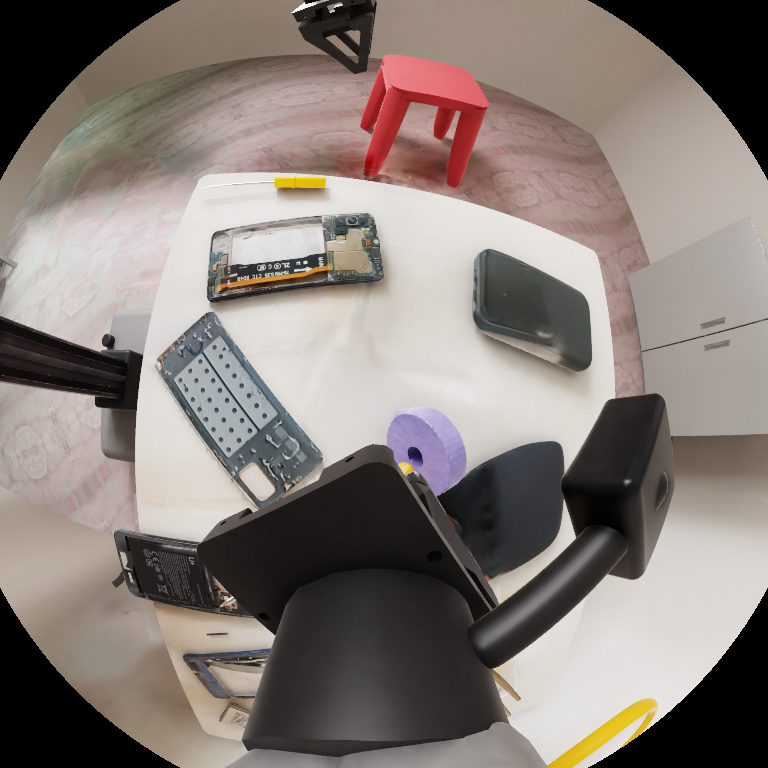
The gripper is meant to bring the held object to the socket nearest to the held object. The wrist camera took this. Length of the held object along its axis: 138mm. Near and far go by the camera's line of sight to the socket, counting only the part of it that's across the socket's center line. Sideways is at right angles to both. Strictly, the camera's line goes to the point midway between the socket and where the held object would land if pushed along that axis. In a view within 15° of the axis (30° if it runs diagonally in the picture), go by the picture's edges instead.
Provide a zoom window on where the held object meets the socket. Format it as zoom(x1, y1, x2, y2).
zoom(370, 410, 470, 510)
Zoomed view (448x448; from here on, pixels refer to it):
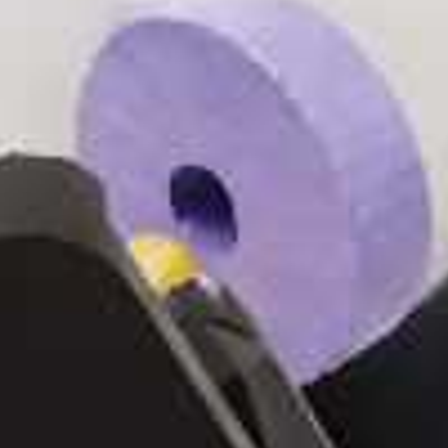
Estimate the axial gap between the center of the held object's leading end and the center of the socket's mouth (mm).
3.0 mm
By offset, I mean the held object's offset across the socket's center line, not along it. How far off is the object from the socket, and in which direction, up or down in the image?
4.8 mm down
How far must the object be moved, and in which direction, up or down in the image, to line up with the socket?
4.8 mm up
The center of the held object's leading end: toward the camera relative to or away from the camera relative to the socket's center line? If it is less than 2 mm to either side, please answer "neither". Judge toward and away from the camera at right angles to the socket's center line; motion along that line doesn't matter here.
Away
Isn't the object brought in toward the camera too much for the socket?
No
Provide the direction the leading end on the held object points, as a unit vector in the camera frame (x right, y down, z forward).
[0.73, -0.47, 0.50]
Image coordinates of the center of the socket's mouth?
[202, 210]
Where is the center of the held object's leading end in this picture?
[179, 261]
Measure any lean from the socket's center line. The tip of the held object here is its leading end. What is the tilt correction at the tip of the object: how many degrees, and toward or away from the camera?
10° away from the camera
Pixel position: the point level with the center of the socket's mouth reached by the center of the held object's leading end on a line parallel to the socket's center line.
[194, 253]
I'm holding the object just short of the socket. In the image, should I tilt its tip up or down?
Down
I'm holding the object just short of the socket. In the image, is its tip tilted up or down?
Up
